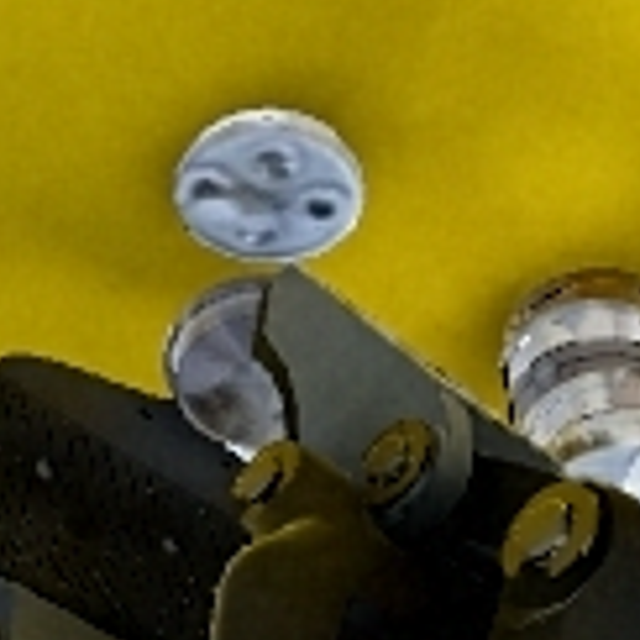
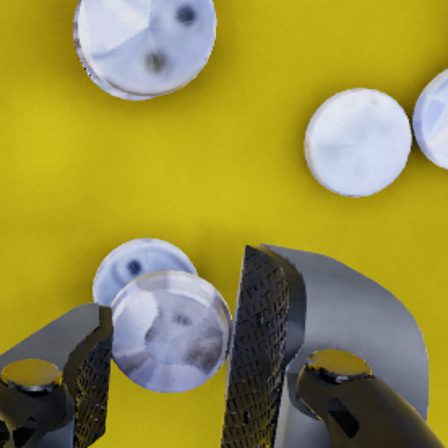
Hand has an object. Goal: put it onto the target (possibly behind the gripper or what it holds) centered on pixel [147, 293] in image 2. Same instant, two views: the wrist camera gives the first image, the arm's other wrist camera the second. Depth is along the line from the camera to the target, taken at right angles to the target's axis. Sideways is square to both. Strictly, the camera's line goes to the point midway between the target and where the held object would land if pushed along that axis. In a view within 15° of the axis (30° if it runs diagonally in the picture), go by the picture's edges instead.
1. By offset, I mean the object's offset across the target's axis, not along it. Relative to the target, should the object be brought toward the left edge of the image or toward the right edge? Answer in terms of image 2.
It should be brought toward the left edge.
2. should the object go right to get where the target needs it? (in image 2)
no
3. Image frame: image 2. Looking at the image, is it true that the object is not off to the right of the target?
No
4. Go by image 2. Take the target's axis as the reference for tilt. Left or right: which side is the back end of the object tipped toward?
Left
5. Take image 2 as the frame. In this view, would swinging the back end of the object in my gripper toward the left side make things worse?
Yes
